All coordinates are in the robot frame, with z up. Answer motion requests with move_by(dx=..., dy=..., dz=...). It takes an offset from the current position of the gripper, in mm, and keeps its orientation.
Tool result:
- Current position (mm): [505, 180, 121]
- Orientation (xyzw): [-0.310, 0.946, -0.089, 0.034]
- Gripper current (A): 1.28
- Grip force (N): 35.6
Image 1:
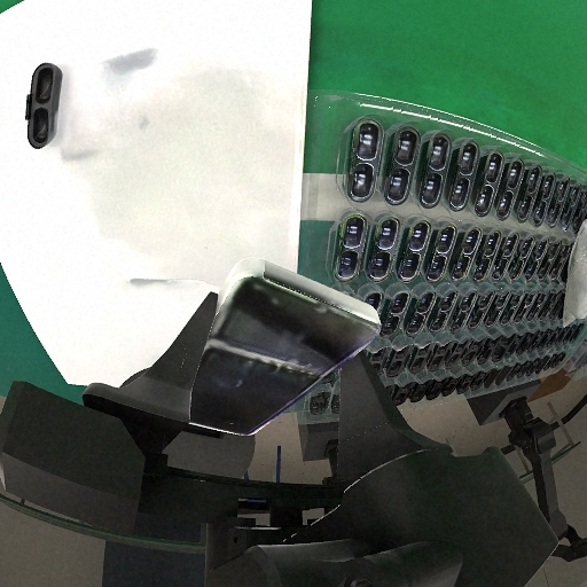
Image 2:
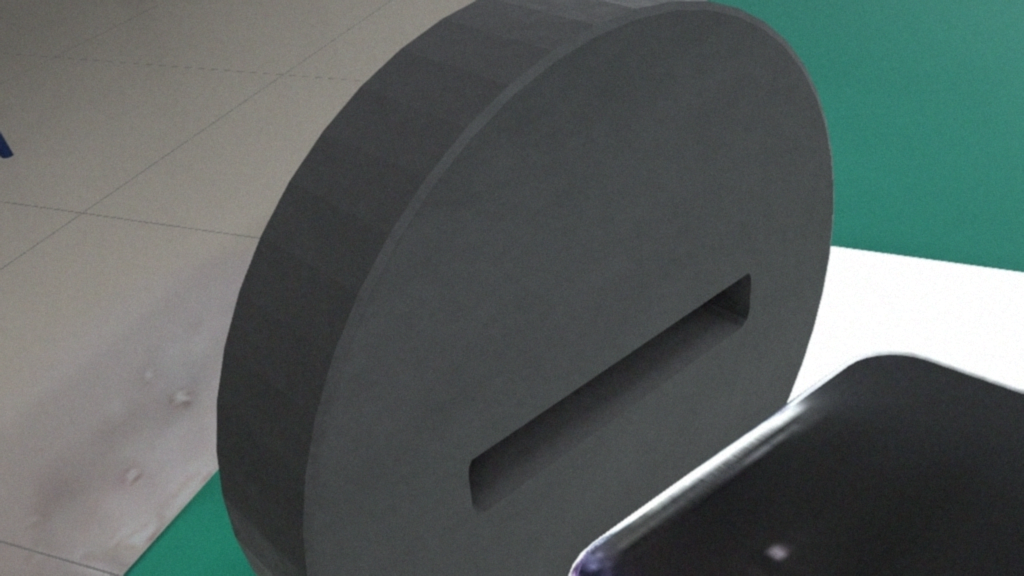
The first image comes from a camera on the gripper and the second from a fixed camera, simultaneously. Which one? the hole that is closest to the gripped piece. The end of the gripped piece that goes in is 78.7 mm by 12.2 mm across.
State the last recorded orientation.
[-0.310, 0.946, -0.089, 0.034]
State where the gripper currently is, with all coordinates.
[505, 180, 121]
